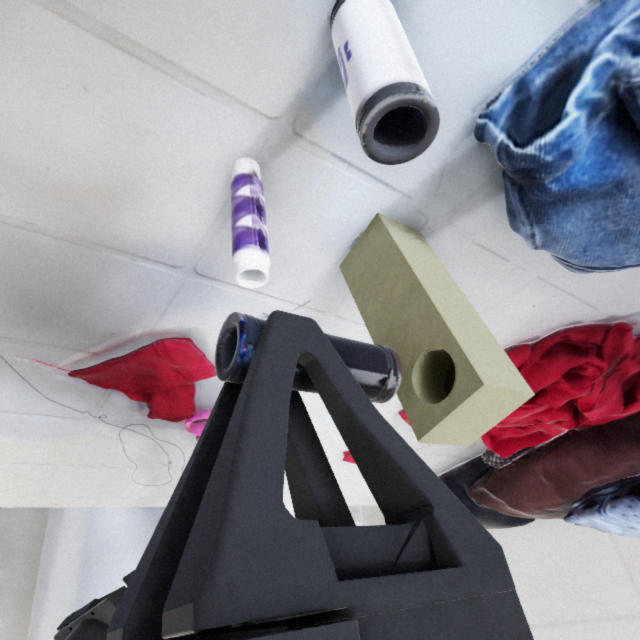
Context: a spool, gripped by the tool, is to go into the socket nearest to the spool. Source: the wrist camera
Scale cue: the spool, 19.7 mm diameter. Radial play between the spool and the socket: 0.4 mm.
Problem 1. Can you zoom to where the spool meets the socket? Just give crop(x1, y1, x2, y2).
crop(140, 230, 500, 590)
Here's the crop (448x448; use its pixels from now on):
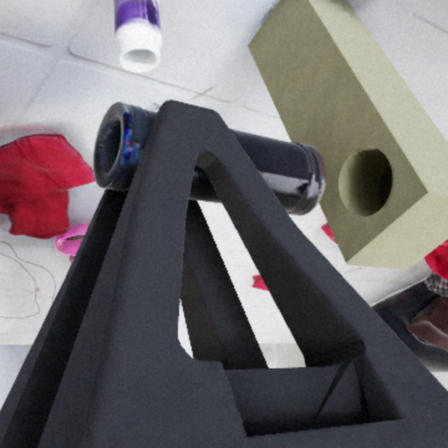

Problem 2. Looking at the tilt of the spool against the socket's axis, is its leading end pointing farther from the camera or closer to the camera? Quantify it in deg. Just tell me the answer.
Closer, 1°

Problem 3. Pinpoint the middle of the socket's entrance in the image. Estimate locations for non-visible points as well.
(364, 181)

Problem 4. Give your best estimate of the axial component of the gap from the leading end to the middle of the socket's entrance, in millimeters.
21 mm

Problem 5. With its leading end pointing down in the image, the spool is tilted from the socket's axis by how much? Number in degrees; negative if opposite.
0

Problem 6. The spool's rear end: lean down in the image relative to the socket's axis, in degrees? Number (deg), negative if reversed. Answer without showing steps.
0

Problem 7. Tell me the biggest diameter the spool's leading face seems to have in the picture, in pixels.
71 px

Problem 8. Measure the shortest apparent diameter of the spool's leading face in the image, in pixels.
46 px

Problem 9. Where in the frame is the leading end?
(302, 180)

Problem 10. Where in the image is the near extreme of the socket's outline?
(392, 186)

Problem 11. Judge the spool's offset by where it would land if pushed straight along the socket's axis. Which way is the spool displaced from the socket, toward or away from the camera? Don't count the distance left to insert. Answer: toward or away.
away

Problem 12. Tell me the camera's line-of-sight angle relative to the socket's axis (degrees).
43°

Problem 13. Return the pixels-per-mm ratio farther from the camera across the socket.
2.6

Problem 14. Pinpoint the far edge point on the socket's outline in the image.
(339, 176)

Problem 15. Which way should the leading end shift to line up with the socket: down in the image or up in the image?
Up

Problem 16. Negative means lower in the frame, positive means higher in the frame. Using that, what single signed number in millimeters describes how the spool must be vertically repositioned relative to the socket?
+3 mm
